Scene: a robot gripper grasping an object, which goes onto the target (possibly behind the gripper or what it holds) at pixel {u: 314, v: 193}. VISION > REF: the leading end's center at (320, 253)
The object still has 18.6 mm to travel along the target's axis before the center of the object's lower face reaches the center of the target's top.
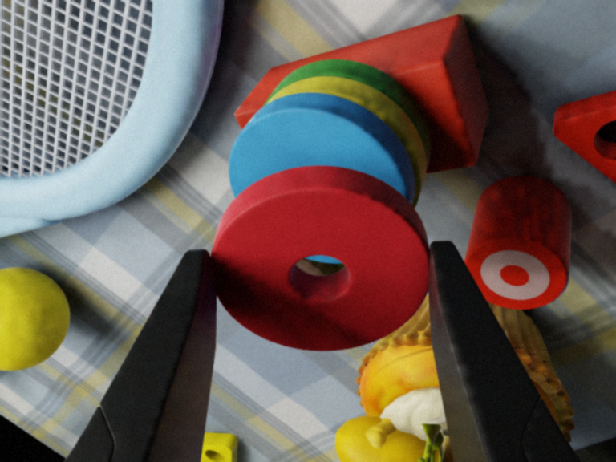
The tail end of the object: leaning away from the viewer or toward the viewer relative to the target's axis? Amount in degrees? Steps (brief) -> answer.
Leading end at (320, 253)
10 mm back along its center line: (319, 286)
If it were straight, that would be at (305, 286)
The difference has a component of 4.6 px toward the viewer
At about 3.36 px/mm, that's 4.6 / 3.36 = 1.4 mm
Its tail end leans asin(1.4 / 10) = 8° that way, so its leading end points away from the viewer
Final answer: 8° toward
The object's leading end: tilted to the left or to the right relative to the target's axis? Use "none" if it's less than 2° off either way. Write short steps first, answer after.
Leading end at (320, 253)
10 mm back along its center line: (319, 286)
If it were straight, that would be at (305, 286)
The difference has a component of 13.1 px to the right
At about 5.1 px/mm, that's 13.1 / 5.1 = 2.6 mm
Its tail end leans asin(2.6 / 10) = 15° that way, so its leading end points to the left
Final answer: Left
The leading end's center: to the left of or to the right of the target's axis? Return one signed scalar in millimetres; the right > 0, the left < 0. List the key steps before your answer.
Leading end at (320, 253), target at (314, 193)
Gap along the axis ≈ 18.6 mm
Pushed straight on, it lands at (345, 200)
Its miss has a component of 30.9 px to the right
Scale that way ≈ 4.34 px/mm
Offset = 30.9 / 4.34 = 7.1 mm
Final answer: +7.1
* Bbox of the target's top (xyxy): [226, 108, 408, 264]
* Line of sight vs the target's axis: 41°
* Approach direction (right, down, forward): [0.32, -0.62, 0.71]
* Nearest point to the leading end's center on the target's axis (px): (286, 245)
